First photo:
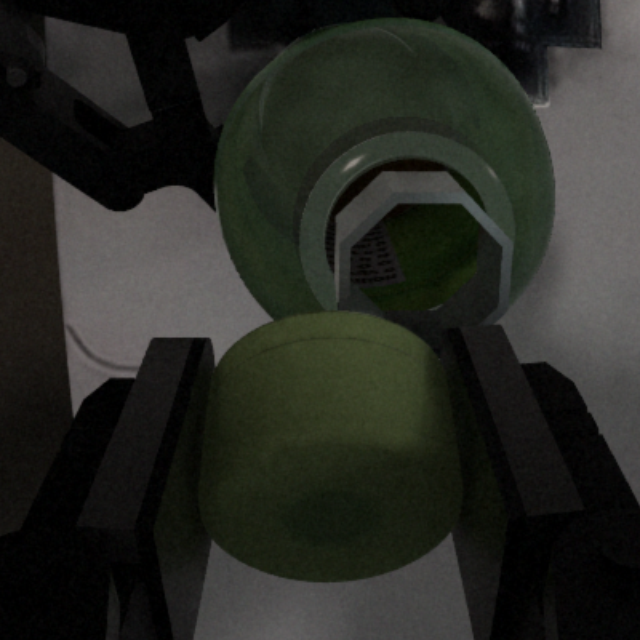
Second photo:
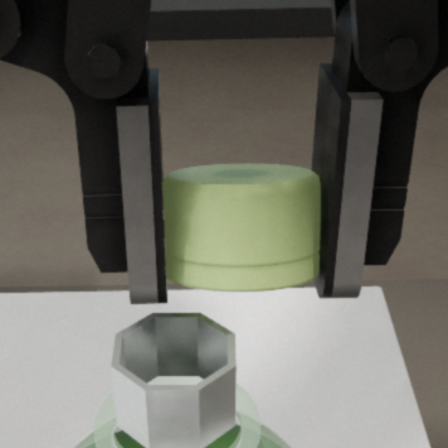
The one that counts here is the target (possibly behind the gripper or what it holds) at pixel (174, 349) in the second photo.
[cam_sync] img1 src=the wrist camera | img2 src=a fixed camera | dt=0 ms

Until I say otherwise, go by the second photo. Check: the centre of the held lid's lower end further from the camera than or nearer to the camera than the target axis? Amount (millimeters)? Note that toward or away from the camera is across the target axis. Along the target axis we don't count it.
13.2 mm further
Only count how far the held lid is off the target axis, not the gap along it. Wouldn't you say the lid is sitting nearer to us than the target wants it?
No
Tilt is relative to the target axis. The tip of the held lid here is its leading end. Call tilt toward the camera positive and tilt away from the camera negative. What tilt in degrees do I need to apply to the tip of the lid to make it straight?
-19°
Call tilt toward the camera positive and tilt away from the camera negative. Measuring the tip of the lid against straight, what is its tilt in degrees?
+19°
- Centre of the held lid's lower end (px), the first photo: x=328, y=401
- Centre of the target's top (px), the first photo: x=426, y=278
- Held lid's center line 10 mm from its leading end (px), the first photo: x=330, y=463
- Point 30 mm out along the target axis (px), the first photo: x=469, y=376
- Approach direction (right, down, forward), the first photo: [0.06, -0.15, 0.99]
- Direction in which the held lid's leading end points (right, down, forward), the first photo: [0.05, -0.47, 0.88]
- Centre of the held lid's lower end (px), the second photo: x=241, y=270
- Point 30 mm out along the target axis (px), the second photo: x=168, y=203
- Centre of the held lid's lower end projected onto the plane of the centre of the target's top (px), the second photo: x=240, y=305
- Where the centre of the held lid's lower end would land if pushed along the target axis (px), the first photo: x=327, y=374
